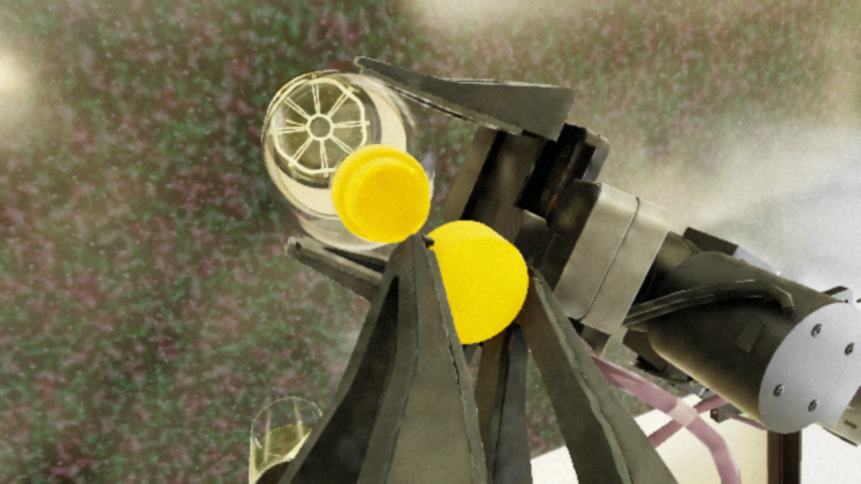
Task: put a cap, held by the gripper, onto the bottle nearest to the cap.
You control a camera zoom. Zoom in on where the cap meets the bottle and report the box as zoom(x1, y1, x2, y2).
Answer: zoom(330, 130, 610, 410)
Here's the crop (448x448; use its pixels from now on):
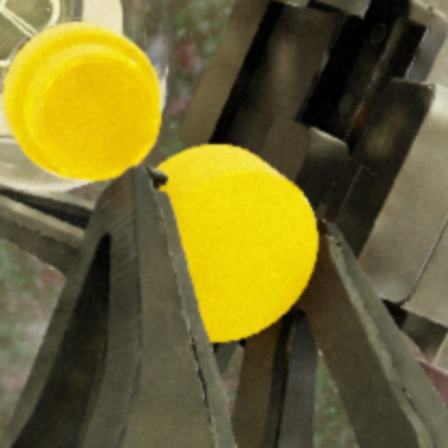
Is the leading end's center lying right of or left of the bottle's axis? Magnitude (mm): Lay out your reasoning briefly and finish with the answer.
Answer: Leading end at (204, 228), bottle at (98, 118)
Gap along the axis ≈ 31.5 mm
Pushed straight on, it lands at (153, 176)
Its miss has a component of 54.5 px right
Scale that way ≈ 5.05 px/mm
Offset = 54.5 / 5.05 = 10.8 mm
Answer: right, 10.8 mm
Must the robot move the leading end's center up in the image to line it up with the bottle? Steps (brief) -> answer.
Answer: Leading end at (204, 228), bottle at (98, 118)
Gap along the axis ≈ 31.5 mm
Pushed straight on, it lands at (153, 176)
Its miss has a component of 61.0 px down in the image
Scale that way ≈ 5.01 px/mm
Offset = 61.0 / 5.01 = 12.2 mm
Answer: yes
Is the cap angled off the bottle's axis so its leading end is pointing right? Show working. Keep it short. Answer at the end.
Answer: Leading end at (204, 228)
10 mm back along its center line: (230, 253)
If it were straight, that would be at (225, 250)
The difference has a component of 5.0 px right
At about 6.19 px/mm, that's 5.0 / 6.19 = 0.8 mm
Its rear end leans asin(0.8 / 10) = 5° that way, so its leading end points left
Answer: no
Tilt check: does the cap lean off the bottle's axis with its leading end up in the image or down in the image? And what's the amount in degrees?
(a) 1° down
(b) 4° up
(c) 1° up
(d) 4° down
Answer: b
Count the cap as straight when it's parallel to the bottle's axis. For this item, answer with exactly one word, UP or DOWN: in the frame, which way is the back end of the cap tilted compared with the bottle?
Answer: DOWN
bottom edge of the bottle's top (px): (100, 182)
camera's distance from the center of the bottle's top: 16.6 cm
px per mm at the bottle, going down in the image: 5.2
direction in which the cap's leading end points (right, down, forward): [-0.35, -0.34, 0.88]
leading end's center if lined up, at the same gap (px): (140, 161)
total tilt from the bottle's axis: 6°
